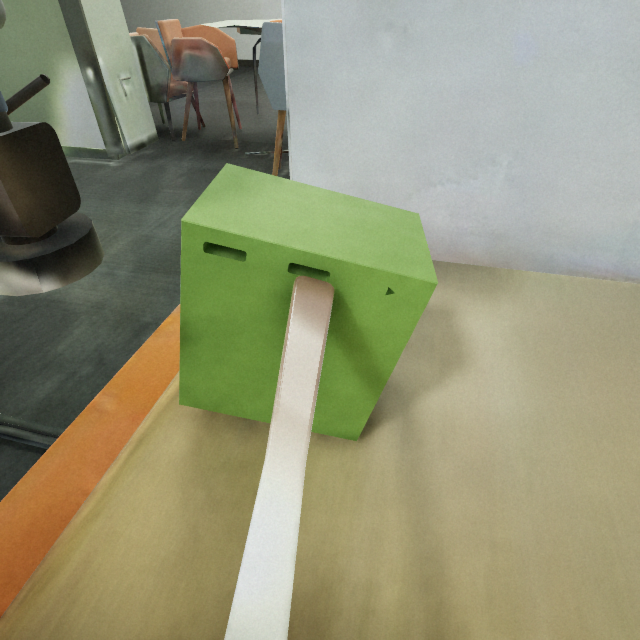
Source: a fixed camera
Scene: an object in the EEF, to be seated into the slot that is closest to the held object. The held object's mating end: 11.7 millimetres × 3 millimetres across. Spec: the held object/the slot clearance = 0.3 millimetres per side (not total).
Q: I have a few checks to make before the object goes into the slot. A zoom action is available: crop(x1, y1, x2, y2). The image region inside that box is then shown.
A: crop(230, 250, 380, 400)
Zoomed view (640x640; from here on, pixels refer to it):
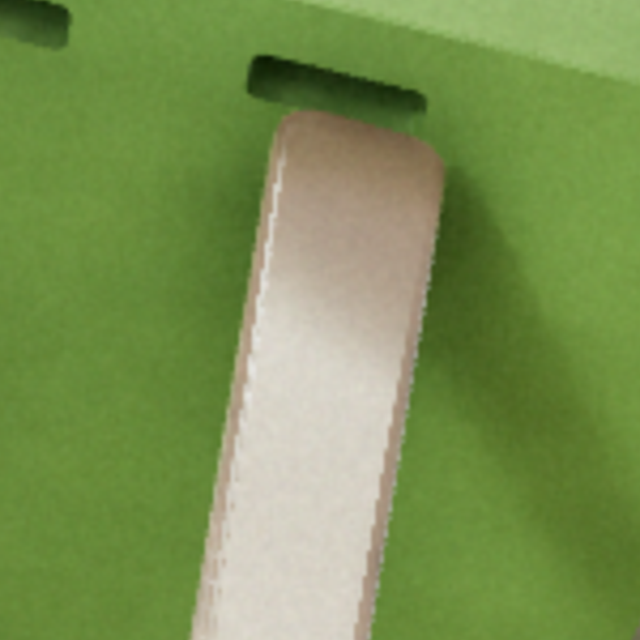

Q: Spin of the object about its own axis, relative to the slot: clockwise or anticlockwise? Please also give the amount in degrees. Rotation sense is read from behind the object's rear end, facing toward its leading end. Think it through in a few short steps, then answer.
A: Across its leading end, its midline runs from (286,115) to (438,157)
Matched to the slot, that would run from (285,118) to (439,155)
So it's rolled about 2° clockwise
=> clockwise, 2°

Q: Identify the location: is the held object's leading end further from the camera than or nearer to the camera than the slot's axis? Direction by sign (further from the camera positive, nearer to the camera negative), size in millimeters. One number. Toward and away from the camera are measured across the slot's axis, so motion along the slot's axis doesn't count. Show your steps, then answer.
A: Leading end at (362,136), slot at (336,95)
Gap along the axis ≈ 1.2 mm
Pushed straight in, it lands at (364,127)
Its miss has a component of 26.9 px further from the camera
Scale that way ≈ 12.35 px/mm
Offset = 26.9 / 12.35 = 2.2 mm
=> +2.2

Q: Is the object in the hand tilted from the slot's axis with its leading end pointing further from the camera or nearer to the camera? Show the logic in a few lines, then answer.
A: If it were straight, the object would be seen about 34° from end-on
It's seen about 32° from end-on
Its rear end leans 34 - 32 = 2° nearer to the camera, so its leading end points further from the camera
=> further
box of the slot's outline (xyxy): [245, 54, 427, 133]
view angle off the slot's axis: 33°
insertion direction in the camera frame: [0.08, -0.63, 0.78]
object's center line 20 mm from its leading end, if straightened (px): (333,323)
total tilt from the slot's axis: 2°
